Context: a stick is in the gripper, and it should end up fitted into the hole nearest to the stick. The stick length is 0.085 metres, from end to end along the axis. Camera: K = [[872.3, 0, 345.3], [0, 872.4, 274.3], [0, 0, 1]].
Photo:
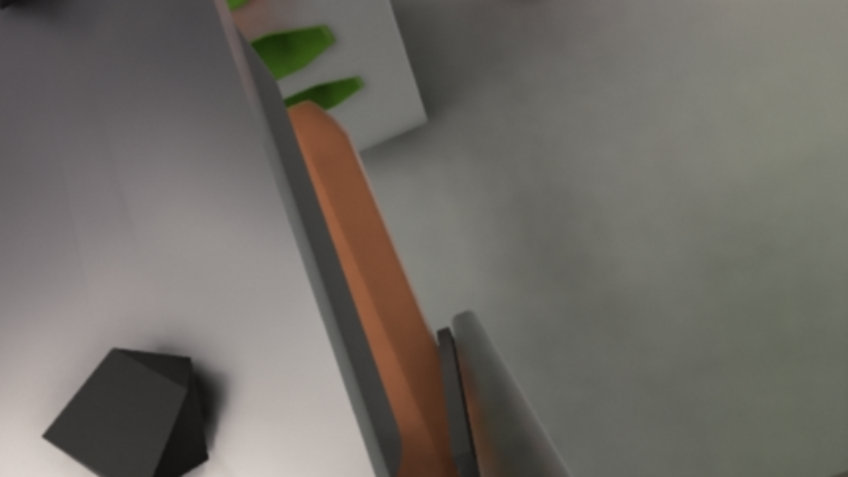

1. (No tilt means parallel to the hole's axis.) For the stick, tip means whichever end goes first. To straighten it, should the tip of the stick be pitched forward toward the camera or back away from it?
The tip should be pitched back away from the camera.
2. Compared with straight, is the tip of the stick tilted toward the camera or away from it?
The tip is tilted 14° toward the camera.
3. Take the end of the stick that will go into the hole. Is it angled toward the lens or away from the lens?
Toward the lens
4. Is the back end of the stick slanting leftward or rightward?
It slants rightward.
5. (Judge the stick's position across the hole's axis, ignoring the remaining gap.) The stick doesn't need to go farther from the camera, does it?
No, it doesn't.
